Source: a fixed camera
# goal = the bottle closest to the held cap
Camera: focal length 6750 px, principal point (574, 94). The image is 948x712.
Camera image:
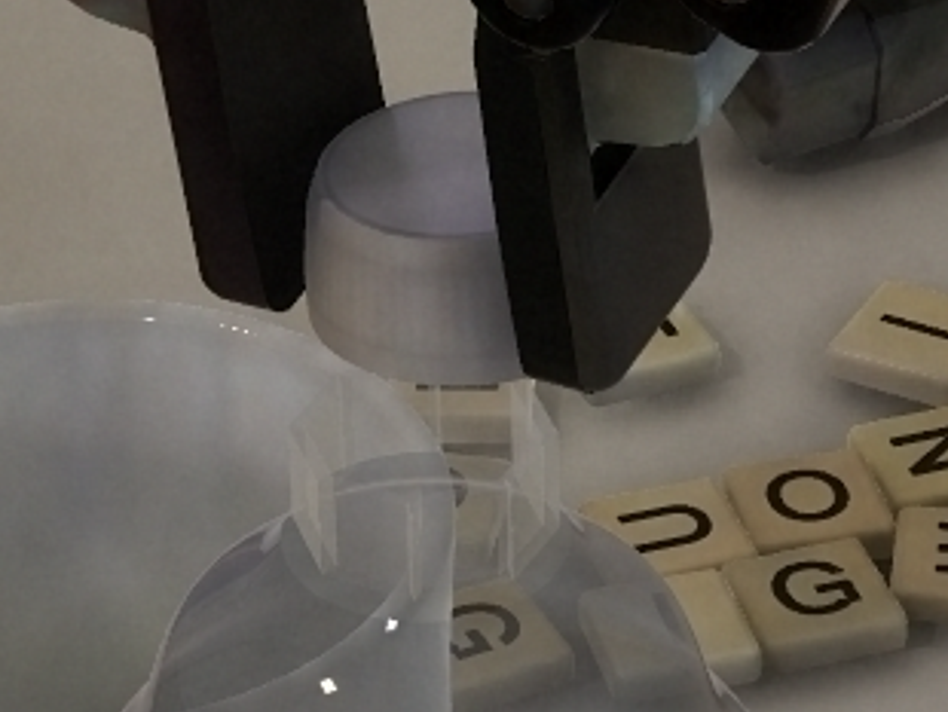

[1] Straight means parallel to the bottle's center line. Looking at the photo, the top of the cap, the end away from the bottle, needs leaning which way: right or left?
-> right
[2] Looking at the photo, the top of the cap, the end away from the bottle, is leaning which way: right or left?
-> left
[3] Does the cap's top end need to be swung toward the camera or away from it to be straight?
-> The top end needs to be swung toward the camera.
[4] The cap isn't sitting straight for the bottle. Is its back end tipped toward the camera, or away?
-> Away
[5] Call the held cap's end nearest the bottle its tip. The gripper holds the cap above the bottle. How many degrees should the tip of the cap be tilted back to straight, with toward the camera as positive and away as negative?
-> -2°
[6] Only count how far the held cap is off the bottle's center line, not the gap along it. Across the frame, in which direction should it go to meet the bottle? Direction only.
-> left
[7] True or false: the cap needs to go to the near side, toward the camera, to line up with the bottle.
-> True
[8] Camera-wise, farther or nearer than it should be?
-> Farther
